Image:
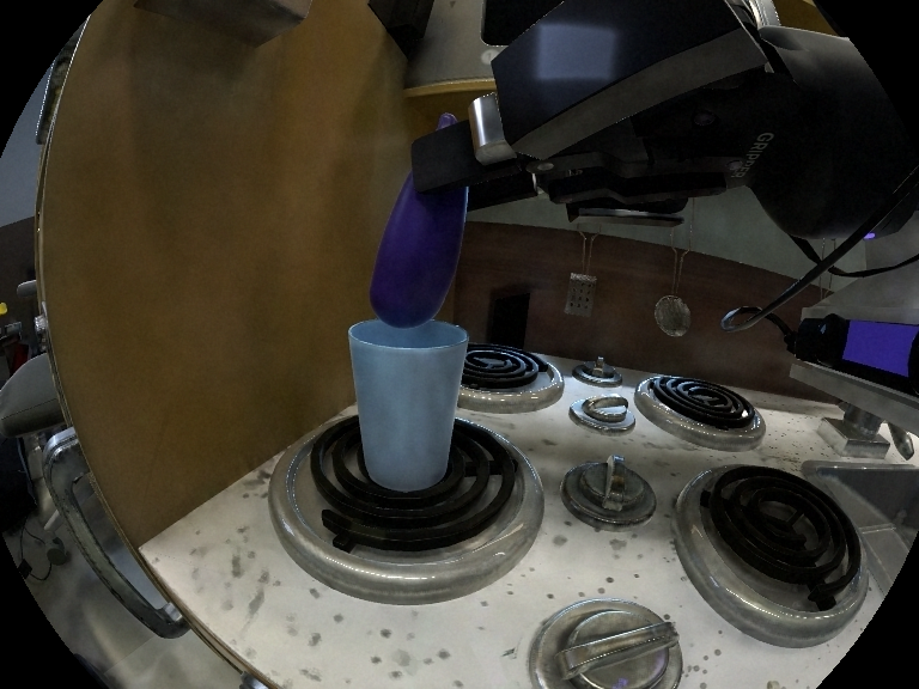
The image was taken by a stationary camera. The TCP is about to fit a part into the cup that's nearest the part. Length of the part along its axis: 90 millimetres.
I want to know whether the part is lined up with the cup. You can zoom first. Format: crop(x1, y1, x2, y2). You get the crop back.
crop(300, 170, 520, 390)
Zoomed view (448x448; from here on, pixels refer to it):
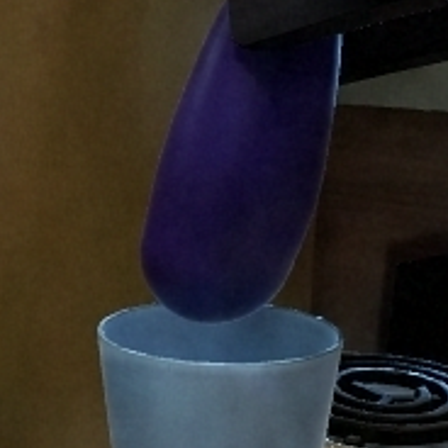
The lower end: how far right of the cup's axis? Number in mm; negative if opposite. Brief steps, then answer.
Lower end at (197, 319), cup at (221, 327)
Gap along the axis ≈ 0.6 mm
Pushed straight in, it lands at (197, 322)
Its miss has a component of 23.9 px left
Scale that way ≈ 5.03 px/mm
Offset = 23.9 / 5.03 = 4.8 mm
So: -4.8
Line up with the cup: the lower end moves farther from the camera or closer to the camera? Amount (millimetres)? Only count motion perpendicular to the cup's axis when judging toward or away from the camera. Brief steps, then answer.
Lower end at (197, 319), cup at (221, 327)
Gap along the axis ≈ 0.6 mm
Pushed straight in, it lands at (197, 322)
Its miss has a component of 4.1 px farther from the camera
Scale that way ≈ 1.25 px/mm
Offset = 4.1 / 1.25 = 3.3 mm
So: closer, 3.3 mm
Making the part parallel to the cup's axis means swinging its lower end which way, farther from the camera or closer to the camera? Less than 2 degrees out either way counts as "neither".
closer
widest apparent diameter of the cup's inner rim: 236 px
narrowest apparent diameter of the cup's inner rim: 60 px
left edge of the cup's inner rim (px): (103, 323)
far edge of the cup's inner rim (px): (220, 301)
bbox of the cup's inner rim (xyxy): [102, 301, 338, 362]
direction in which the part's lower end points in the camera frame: [-0.28, 0.91, 0.31]
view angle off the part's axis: 72 degrees
